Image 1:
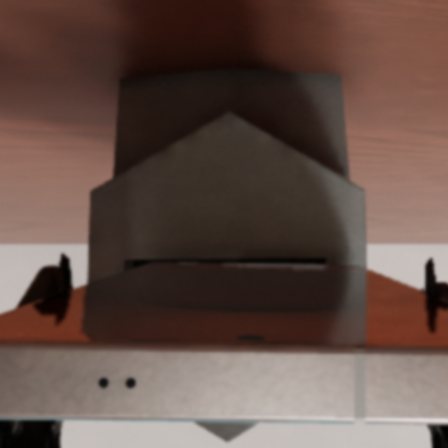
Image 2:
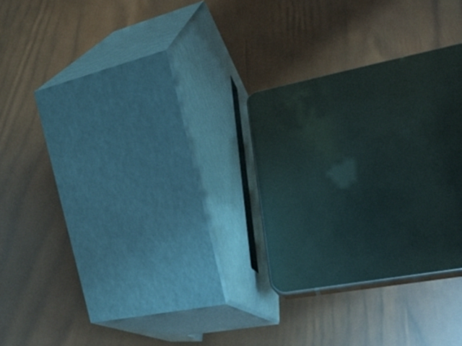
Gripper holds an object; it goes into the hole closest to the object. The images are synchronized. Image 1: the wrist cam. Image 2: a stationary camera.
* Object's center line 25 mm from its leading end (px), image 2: (330, 172)
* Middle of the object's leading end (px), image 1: (255, 275)
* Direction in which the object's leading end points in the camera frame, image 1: [-0.02, 0.18, 0.98]
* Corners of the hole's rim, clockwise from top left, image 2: (230, 74), (237, 88), (258, 273), (251, 267)
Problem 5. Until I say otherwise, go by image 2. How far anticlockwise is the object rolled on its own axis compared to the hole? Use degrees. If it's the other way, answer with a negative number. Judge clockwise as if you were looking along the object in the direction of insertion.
-1
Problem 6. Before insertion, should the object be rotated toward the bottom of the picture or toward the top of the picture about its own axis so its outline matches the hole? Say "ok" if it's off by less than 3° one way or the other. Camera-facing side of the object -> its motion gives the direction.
ok
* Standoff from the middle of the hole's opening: 4.7 mm
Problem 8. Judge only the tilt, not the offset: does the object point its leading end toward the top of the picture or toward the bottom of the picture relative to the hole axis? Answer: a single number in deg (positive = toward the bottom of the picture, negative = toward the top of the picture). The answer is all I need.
-1
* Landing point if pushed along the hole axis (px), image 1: (255, 273)
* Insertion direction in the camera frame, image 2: [-0.95, 0.21, 0.24]
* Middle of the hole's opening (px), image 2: (243, 164)
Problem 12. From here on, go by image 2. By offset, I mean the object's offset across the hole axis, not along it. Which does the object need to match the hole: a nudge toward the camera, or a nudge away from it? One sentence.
It needs a nudge away from the camera.
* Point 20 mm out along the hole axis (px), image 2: (296, 151)
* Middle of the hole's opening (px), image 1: (228, 272)
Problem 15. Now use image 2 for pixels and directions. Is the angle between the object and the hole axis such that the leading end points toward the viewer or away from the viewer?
Toward
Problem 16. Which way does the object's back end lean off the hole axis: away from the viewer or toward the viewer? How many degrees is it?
3° away
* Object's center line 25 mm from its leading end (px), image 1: (254, 280)
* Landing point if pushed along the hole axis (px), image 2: (245, 188)
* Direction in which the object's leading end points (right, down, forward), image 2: [-0.96, 0.19, 0.19]
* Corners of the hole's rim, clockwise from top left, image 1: (124, 259), (331, 258), (331, 284), (123, 286)
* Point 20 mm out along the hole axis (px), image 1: (225, 279)
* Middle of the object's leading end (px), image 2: (258, 185)
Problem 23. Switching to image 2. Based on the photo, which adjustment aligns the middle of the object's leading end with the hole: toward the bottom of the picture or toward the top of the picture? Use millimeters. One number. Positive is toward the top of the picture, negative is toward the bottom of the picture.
8.8
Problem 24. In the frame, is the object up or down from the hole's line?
It's down from the line in the frame.
